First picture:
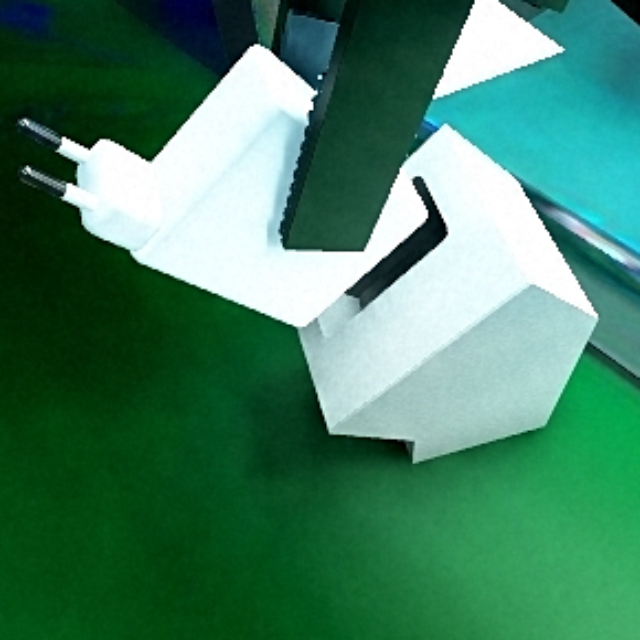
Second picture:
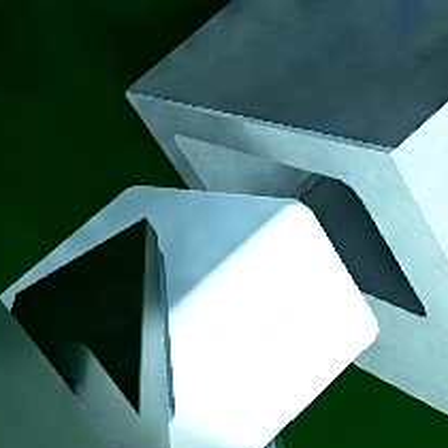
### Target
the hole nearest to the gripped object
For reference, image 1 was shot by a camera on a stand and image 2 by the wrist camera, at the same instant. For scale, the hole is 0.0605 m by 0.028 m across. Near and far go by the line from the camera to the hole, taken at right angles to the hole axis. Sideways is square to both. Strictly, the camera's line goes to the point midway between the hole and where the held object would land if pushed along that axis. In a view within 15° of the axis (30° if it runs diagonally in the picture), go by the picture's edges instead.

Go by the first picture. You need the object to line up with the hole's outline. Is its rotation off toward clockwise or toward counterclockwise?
It's off toward counterclockwise.

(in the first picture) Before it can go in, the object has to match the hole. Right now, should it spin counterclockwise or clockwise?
clockwise

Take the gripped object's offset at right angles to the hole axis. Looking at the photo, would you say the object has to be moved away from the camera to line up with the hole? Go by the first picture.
No

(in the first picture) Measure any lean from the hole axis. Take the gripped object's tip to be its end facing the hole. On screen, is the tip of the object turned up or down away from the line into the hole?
down
